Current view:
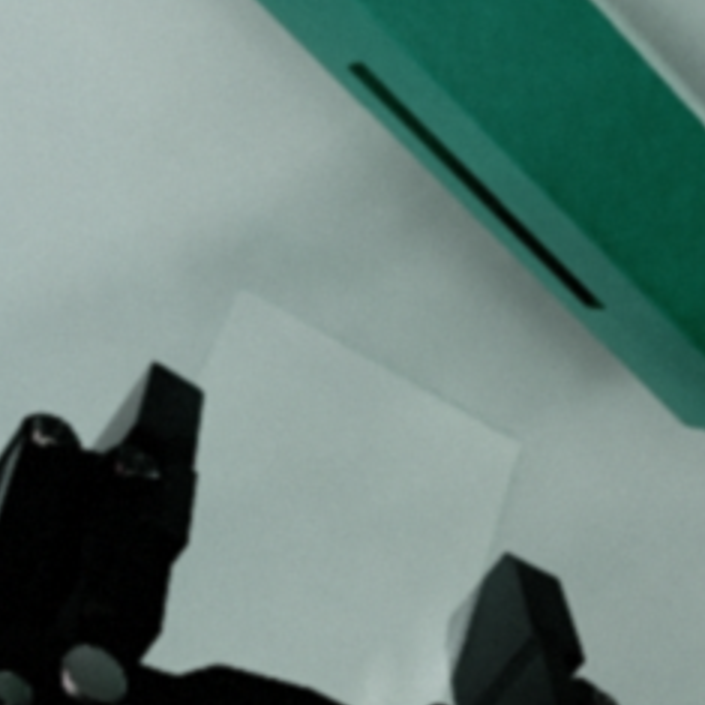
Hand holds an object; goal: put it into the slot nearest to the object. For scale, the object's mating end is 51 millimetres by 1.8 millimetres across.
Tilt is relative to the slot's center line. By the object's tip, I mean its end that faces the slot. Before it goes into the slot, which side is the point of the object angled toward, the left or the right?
It's angled toward the left.

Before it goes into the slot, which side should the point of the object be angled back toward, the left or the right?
It should be angled back toward the right.

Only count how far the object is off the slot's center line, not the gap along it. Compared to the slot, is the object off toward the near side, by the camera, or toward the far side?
Toward the far side, 7.3 mm.

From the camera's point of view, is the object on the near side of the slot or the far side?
The far side.

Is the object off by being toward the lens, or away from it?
Away from the lens, 7.3 mm.

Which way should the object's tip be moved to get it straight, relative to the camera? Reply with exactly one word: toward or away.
toward

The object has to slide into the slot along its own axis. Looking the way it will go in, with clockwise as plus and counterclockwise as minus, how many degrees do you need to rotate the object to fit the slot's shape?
+7°

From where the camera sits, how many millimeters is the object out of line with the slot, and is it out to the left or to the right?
5.0 mm, to the right
